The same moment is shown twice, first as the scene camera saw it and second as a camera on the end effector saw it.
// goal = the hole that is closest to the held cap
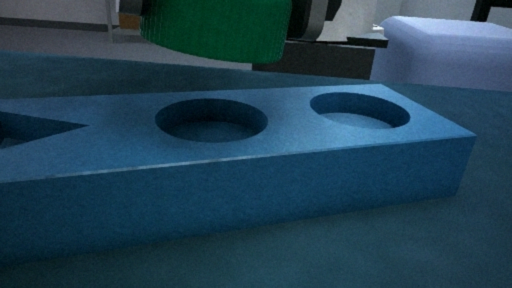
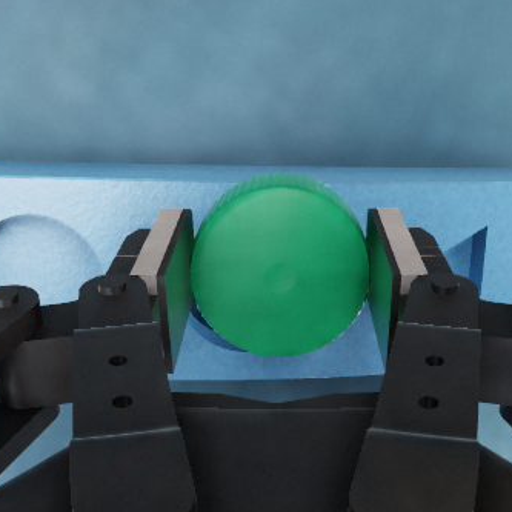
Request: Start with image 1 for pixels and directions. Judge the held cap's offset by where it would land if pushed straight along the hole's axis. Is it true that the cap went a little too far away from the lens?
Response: No
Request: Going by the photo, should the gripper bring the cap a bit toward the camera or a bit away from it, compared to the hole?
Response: A bit away from the camera, 20.1 mm.
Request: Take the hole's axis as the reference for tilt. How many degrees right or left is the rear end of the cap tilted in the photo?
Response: 7° right.
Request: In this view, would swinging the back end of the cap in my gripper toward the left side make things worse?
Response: No
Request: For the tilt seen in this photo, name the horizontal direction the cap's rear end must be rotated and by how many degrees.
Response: Left, 7°
